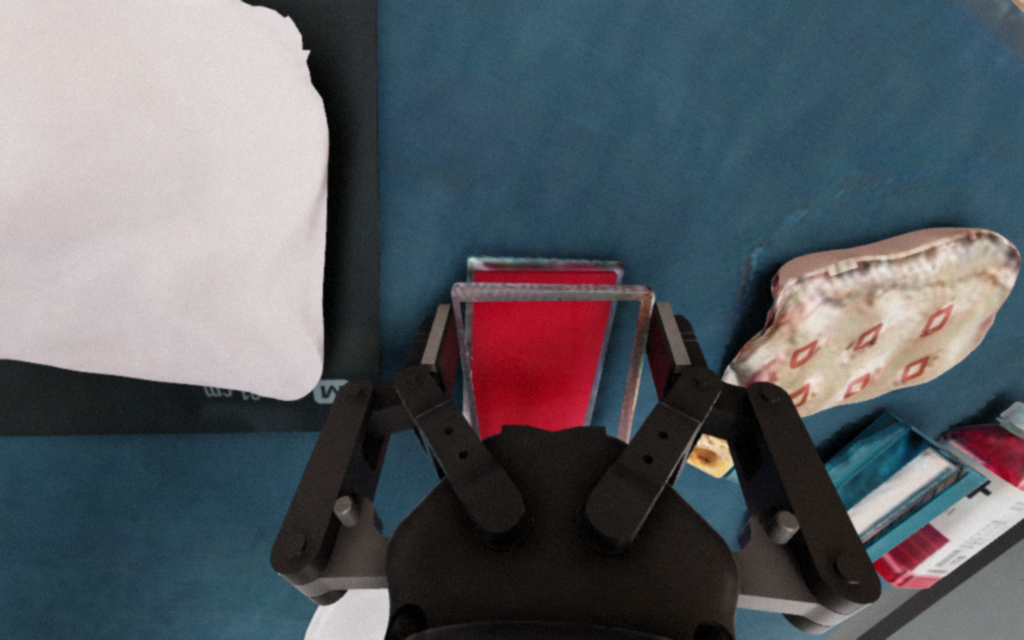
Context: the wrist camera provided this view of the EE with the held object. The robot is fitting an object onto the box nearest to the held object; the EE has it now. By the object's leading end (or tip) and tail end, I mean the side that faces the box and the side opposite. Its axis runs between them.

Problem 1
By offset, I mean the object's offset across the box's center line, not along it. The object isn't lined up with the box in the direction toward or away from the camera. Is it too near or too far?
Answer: Too near
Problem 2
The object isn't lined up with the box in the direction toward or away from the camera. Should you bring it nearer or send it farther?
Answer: Farther
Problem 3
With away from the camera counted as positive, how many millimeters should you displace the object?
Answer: 3 mm
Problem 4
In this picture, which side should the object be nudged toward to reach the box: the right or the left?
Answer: It should be nudged toward the left.
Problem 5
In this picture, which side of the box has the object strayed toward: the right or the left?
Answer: It has strayed toward the right.
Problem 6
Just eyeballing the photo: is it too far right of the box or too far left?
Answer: It's too far right.
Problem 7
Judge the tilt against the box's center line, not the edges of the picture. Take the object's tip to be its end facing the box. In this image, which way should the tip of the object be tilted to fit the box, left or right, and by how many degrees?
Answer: Left, 15 degrees
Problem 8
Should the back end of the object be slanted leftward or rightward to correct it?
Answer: It should be slanted rightward.
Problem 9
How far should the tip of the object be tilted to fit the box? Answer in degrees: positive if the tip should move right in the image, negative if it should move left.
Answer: -15°
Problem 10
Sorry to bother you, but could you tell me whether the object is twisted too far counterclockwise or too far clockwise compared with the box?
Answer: Counterclockwise
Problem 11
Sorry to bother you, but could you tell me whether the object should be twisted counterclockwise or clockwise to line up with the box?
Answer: Clockwise
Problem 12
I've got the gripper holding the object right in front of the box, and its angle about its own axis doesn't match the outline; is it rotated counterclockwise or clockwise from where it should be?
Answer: It's rotated 8° counterclockwise from where it should be.
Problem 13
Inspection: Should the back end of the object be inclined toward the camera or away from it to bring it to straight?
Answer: The back end should be inclined 2° toward the camera.
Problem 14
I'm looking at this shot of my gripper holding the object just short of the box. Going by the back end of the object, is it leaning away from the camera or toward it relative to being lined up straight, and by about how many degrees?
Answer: Away from the camera, 2°
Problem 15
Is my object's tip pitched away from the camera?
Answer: No.
